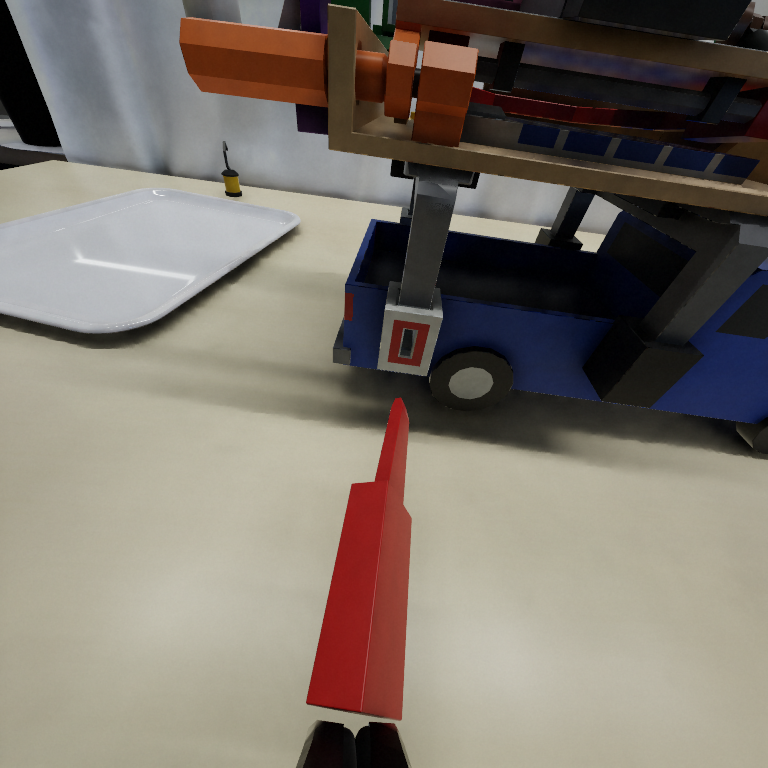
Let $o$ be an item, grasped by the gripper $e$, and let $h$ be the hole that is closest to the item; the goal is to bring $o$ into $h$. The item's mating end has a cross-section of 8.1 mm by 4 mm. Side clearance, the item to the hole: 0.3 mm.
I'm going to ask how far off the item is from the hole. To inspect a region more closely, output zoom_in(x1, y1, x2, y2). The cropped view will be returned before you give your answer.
zoom_in(310, 270, 550, 510)
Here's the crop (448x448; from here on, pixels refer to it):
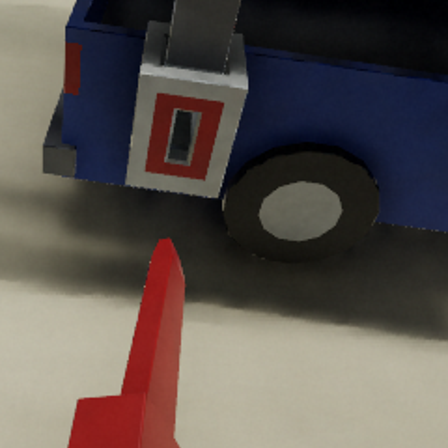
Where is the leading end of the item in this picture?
(170, 249)
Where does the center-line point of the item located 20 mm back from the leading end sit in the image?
(160, 342)
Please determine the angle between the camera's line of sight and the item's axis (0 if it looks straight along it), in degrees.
46
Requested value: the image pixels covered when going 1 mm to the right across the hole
4.6
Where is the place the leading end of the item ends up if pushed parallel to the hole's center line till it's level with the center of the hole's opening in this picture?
(179, 145)
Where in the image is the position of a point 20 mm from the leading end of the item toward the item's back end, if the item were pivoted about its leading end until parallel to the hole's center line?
(161, 342)
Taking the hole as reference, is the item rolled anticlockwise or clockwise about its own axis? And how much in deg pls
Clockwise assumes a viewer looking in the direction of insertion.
26° anticlockwise
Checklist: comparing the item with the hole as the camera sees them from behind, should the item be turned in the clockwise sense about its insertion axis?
Yes
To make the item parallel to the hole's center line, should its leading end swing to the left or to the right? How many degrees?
1° left
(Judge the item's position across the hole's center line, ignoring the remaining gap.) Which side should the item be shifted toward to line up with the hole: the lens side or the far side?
the lens side
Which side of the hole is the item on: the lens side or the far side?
the far side
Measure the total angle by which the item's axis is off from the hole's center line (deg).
1
